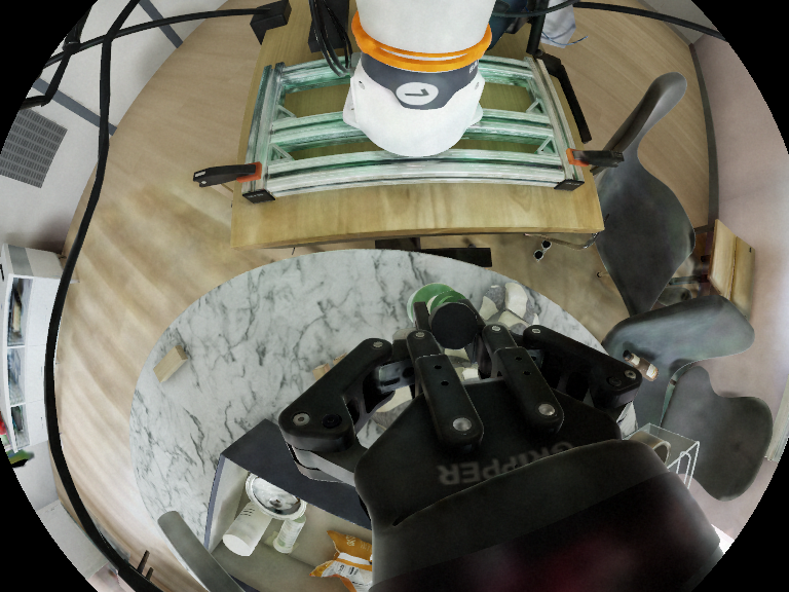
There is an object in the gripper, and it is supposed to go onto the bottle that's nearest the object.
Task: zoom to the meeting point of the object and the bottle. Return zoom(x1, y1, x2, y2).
zoom(390, 260, 510, 380)
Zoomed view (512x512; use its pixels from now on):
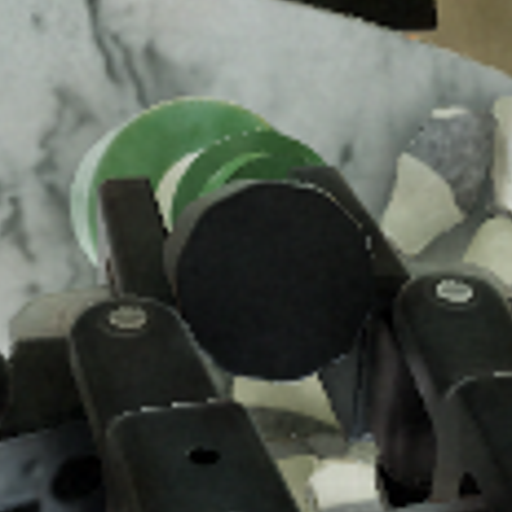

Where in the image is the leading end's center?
(251, 274)

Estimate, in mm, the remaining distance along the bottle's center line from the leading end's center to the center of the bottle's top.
Hard to tell when looking along the axis: probably 24 to 43 mm. A look from the side would help.

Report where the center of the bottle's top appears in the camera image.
(279, 223)

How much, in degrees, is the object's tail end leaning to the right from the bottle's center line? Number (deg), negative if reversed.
0

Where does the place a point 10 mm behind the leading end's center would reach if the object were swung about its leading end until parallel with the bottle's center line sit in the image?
(267, 280)

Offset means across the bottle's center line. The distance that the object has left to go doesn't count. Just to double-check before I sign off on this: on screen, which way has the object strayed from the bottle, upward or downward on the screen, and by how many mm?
Downward, 5.2 mm

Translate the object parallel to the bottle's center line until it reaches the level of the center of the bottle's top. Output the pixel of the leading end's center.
(215, 259)

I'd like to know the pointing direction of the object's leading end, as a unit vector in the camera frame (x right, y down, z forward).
[0.00, 0.02, 1.00]
